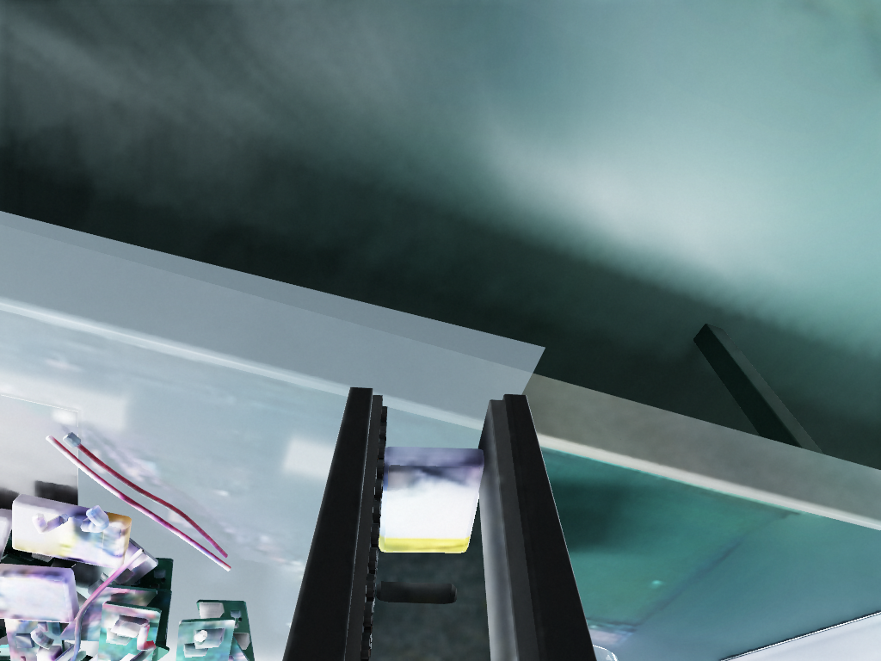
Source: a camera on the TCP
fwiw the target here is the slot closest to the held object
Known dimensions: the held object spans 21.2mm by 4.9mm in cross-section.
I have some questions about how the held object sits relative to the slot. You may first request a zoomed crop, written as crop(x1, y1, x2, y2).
crop(290, 371, 580, 661)
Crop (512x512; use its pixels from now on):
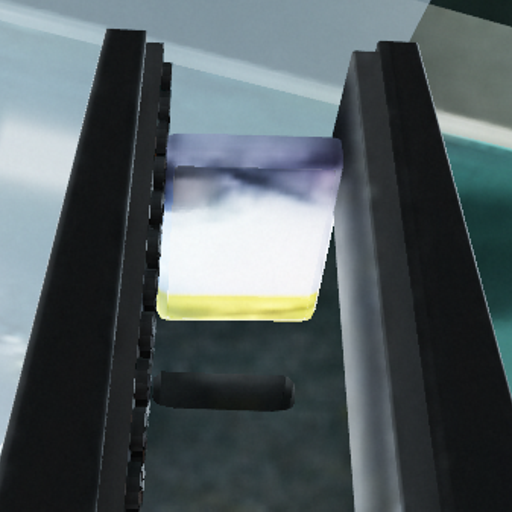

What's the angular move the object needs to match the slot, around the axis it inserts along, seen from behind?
2 degrees clockwise

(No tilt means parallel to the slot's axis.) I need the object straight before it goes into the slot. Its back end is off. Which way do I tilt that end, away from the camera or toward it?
Away from the camera.

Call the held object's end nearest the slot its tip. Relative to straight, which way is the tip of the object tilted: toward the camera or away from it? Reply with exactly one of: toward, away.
away

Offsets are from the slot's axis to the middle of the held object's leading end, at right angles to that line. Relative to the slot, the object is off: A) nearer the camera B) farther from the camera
A

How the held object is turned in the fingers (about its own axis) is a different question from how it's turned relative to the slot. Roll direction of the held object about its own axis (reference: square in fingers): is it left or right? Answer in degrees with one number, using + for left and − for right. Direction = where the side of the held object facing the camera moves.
-1
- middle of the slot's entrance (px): (224, 391)
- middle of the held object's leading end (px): (235, 309)
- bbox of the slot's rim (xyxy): [151, 371, 295, 411]
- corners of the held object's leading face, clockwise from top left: (157, 293), (310, 294), (313, 325), (155, 324)
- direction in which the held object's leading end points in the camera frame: [-0.09, 0.81, 0.58]
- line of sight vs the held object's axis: 32°
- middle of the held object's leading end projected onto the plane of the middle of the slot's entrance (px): (220, 412)
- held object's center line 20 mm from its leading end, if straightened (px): (248, 212)
